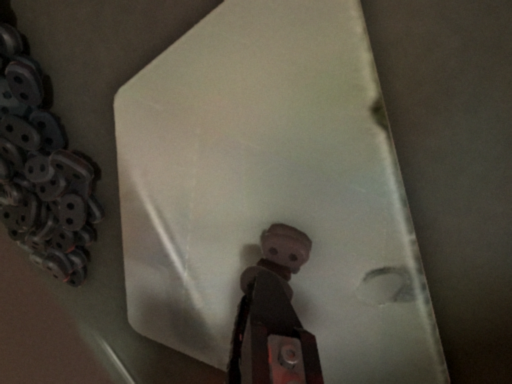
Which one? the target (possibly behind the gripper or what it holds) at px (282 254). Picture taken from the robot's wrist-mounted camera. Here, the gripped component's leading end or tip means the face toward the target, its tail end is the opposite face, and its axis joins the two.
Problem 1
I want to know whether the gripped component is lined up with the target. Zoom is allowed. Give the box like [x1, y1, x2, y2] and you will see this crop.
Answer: [210, 200, 330, 320]
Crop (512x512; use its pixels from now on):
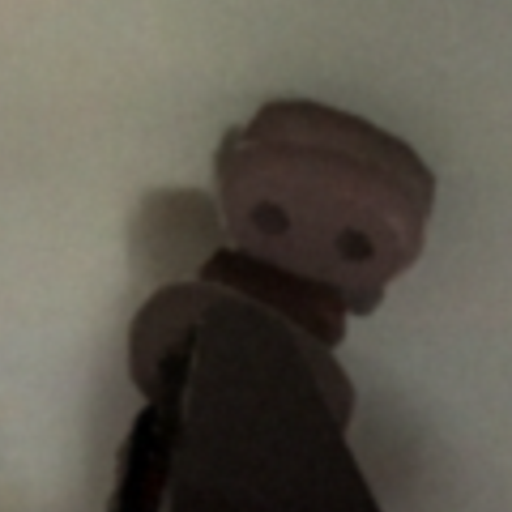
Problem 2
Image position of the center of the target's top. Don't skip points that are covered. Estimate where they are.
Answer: x=310, y=232
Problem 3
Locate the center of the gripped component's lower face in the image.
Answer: x=254, y=353
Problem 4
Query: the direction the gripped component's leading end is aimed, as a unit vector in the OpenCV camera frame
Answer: [0.44, -0.40, 0.81]
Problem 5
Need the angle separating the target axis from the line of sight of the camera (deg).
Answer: 41
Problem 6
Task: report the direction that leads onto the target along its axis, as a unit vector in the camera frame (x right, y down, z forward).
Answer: [0.35, -0.46, 0.82]
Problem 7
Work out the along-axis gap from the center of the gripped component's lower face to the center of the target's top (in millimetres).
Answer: 18.6
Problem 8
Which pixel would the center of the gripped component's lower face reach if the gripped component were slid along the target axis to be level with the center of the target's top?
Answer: x=312, y=234
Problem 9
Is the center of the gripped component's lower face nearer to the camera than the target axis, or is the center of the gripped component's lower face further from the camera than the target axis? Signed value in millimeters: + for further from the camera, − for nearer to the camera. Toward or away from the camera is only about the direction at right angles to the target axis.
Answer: 0.1
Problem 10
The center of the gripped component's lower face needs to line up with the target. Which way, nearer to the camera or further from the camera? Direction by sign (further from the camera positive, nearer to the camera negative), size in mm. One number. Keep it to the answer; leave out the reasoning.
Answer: -0.1
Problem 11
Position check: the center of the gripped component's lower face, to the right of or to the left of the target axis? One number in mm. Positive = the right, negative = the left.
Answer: 0.3
